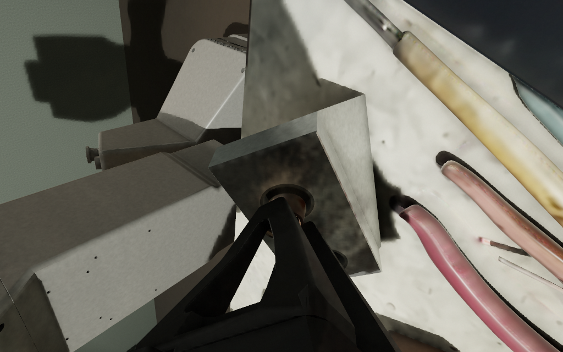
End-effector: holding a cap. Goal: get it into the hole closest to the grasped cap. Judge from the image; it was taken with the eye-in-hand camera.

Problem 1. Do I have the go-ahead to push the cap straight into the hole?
No. Shift the cap 1.6 mm to the near side. Then guide it straight in.
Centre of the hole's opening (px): [286, 203]
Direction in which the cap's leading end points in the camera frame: [0.09, -0.64, 0.76]
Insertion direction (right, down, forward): [0.10, -0.65, 0.76]
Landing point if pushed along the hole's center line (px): [286, 205]
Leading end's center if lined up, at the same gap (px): [286, 204]
